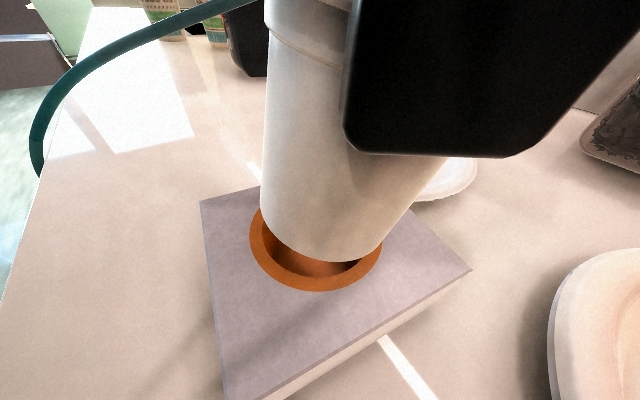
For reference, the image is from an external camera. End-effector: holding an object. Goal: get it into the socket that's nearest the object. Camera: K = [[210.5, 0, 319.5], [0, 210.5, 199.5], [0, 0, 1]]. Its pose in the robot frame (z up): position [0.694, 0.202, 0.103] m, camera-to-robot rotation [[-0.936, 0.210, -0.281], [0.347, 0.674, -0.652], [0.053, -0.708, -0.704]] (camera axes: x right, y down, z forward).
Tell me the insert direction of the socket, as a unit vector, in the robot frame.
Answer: [0.00, 0.00, -1.00]

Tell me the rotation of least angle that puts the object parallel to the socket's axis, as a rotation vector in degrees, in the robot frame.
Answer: [4, 10, 0]

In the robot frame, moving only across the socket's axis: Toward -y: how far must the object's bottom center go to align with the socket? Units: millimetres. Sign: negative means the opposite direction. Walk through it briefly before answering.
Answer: Move to the right ≈ -2.2 mm, along [-0.91, 0.41, 0.00]
Move away from the viewer ≈ 7.5 mm, along [-0.41, -0.91, 0.00]
y: -2.2 × 0.41 + 7.5 × -0.91 = -7.7 mm
Final answer: 7.7

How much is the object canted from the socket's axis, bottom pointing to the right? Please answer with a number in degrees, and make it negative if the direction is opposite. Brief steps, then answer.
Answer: Bottom at (324, 205)
20 mm back along its center line: (346, 149)
If it were straight, that would be at (330, 147)
The difference has a component of 15.6 px to the right
At about 4.2 px/mm, that's 15.6 / 4.2 = 3.7 mm
Its tail end leans asin(3.7 / 20) = 11° that way, so its bottom points to the left
Final answer: -11

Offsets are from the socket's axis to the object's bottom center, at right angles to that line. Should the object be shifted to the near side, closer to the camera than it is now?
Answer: No

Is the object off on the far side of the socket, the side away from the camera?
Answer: No

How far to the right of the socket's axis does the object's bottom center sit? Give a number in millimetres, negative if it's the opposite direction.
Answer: 2.2

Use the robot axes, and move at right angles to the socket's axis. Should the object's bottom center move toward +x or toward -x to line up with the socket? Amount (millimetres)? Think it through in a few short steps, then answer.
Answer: Move to the right ≈ -2.2 mm, along [-0.91, 0.41, 0.00]
Move away from the viewer ≈ 7.5 mm, along [-0.41, -0.91, 0.00]
x: -2.2 × -0.91 + 7.5 × -0.41 = -1.1 mm
Final answer: 1.1 mm -x
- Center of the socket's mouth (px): (316, 225)
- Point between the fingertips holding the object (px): (382, 91)
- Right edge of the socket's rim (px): (370, 230)
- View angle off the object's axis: 46 deg
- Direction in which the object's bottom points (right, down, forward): [-0.24, 0.69, 0.69]
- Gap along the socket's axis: 19.6 mm
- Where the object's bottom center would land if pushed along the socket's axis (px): (321, 242)
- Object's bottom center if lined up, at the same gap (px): (319, 188)
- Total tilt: 11 deg
